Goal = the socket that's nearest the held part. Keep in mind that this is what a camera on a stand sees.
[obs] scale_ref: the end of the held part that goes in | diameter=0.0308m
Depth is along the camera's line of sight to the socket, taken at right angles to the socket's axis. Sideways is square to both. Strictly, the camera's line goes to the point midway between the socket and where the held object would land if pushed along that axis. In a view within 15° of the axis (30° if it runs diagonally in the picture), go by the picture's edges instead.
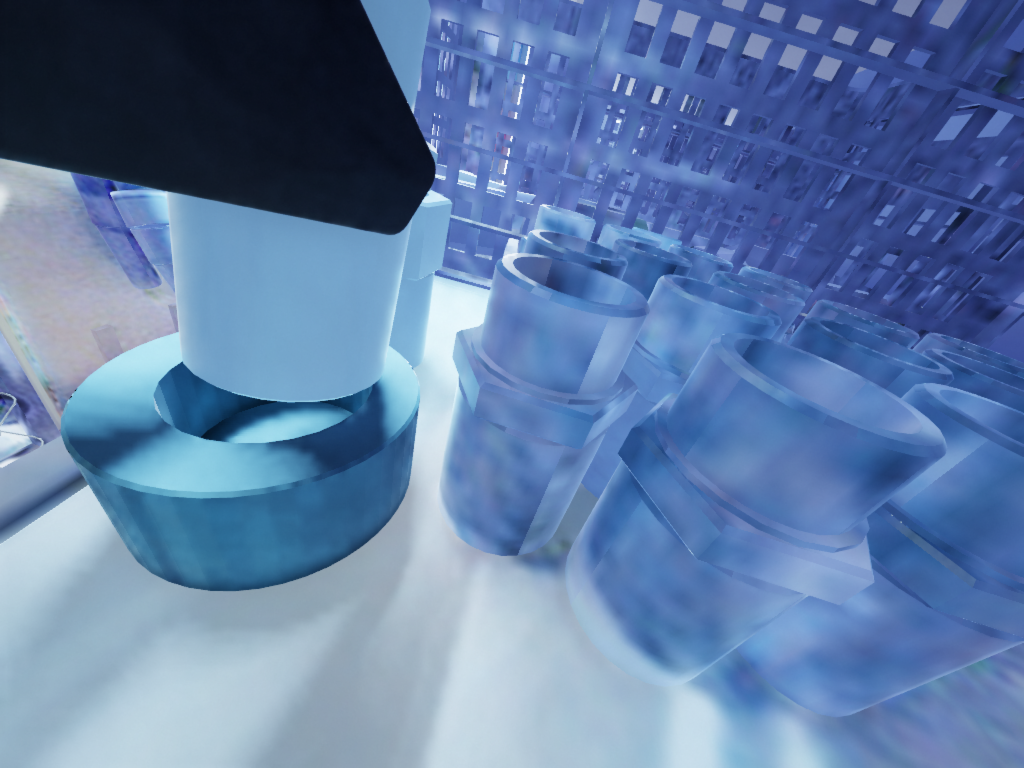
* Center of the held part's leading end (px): (295, 358)
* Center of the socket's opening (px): (277, 380)
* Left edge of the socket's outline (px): (154, 390)
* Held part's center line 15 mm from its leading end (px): (301, 279)
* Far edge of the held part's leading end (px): (289, 324)
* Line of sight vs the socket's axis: 56°
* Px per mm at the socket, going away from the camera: 3.0
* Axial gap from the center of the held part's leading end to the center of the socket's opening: 5.5 mm
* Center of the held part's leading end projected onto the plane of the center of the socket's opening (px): (298, 382)
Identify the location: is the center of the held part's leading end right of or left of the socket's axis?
Right
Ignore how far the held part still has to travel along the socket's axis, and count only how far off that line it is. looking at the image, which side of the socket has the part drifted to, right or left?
right
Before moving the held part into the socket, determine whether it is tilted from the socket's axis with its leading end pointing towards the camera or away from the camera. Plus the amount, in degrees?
3° towards
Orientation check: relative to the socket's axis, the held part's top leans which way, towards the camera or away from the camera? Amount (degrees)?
3° away
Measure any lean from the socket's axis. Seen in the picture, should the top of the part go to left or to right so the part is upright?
left
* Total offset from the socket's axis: 3.6 mm
